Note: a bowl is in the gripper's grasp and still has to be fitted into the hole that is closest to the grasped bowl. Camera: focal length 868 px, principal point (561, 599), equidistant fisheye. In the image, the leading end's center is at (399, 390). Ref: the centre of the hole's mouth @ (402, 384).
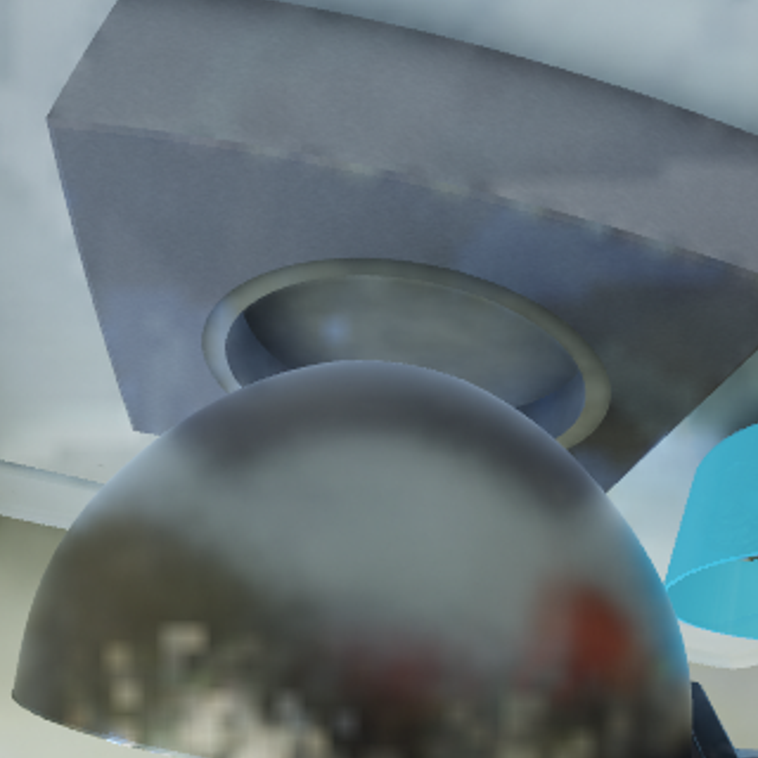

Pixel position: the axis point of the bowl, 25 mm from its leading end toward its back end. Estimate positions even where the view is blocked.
(378, 521)
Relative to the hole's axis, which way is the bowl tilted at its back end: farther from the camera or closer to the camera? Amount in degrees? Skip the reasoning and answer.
12 degrees farther
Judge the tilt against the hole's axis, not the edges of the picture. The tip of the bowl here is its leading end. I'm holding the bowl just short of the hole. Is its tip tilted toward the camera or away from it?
Toward the camera.
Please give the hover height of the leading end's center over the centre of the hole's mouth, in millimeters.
15
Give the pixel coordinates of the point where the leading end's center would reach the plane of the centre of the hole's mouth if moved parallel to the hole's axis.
(412, 326)
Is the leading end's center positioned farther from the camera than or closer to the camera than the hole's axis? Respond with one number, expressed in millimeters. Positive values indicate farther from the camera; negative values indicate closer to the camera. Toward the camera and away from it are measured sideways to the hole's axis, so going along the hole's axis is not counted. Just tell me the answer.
-24
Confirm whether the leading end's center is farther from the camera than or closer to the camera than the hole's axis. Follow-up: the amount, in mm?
24 mm closer
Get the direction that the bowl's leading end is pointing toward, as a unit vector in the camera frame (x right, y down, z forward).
[0.13, -0.99, 0.07]
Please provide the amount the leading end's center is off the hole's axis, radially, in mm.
24
